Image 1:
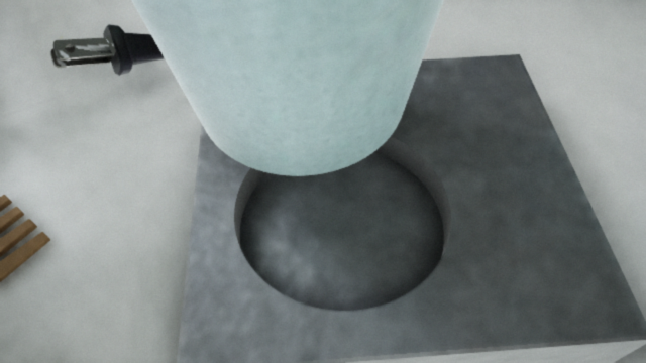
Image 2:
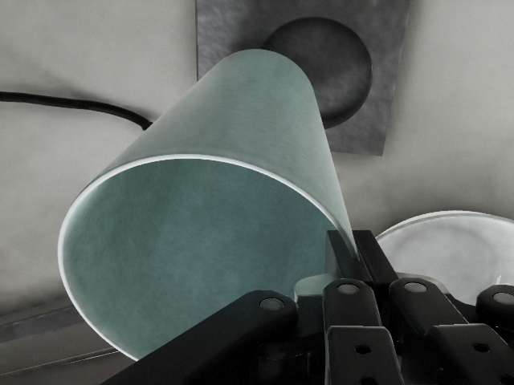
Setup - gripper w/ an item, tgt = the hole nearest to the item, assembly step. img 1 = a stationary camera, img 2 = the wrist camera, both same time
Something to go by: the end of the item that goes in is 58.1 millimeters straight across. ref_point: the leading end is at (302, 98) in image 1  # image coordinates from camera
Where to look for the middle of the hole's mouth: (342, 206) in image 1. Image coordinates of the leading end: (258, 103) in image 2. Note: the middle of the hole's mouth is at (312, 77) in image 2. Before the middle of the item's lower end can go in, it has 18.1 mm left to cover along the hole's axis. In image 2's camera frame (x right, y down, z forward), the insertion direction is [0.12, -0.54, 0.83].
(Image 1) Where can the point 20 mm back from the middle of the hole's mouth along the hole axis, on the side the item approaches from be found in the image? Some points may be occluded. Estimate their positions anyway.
(343, 162)

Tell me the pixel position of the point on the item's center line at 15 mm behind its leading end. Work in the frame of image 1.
(298, 55)

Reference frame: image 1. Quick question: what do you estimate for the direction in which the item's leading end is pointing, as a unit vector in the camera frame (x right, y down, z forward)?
[0.02, 0.58, 0.82]

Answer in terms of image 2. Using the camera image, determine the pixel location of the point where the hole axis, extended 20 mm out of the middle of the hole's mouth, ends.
(310, 92)

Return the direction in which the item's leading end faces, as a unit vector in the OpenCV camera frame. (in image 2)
[0.12, -0.55, 0.83]

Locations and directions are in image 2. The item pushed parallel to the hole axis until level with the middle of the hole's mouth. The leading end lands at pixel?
(262, 89)

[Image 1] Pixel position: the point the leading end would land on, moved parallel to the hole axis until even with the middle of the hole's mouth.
(305, 140)

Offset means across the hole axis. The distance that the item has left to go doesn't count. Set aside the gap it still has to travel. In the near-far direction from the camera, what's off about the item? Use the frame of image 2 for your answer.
It's too far from the camera.

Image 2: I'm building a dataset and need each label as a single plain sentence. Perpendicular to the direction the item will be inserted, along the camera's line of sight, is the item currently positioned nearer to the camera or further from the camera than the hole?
It is positioned further from the camera.

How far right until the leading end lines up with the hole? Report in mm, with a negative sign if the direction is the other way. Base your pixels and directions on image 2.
23.5

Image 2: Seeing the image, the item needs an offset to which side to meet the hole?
The right

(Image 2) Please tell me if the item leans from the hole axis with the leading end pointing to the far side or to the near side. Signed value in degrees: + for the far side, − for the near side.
-1
